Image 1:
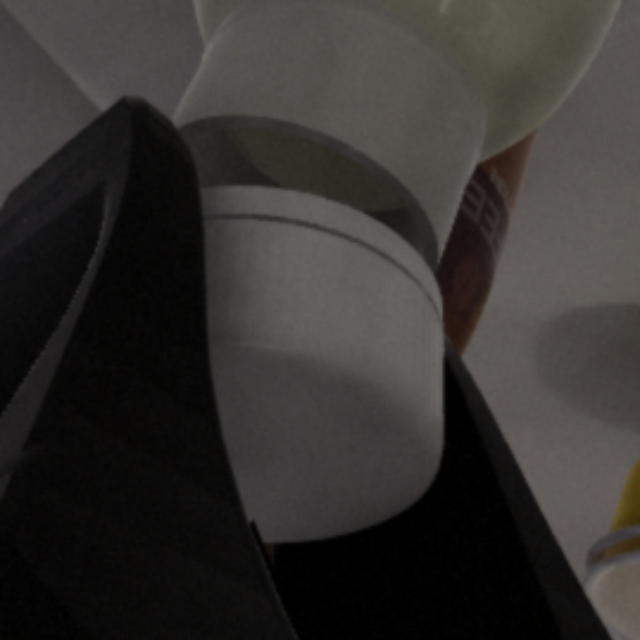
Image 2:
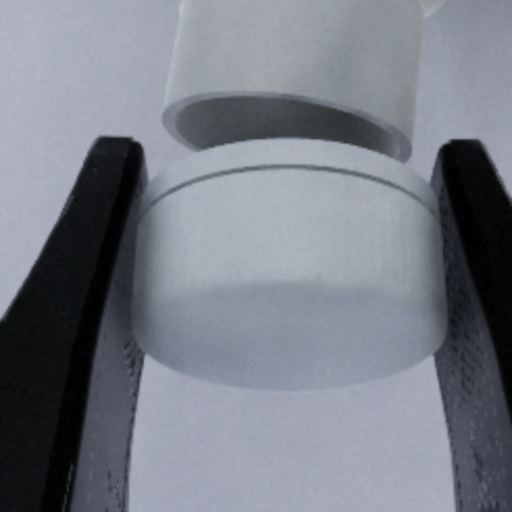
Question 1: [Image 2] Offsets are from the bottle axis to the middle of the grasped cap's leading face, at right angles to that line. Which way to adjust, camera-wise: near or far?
Near.
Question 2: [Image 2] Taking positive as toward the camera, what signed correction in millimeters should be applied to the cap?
+1.6 mm
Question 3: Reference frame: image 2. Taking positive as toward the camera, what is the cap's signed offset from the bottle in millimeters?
-1.6 mm
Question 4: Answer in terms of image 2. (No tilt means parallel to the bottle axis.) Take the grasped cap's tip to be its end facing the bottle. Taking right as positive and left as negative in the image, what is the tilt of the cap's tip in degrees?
-6°
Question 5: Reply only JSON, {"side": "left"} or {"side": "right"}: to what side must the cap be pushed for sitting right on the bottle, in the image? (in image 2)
{"side": "left"}
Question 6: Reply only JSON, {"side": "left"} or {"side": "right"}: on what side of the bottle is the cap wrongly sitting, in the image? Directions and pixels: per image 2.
{"side": "right"}
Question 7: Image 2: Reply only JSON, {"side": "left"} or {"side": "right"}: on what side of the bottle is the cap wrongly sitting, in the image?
{"side": "right"}
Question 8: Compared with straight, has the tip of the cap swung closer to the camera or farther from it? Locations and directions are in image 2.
farther
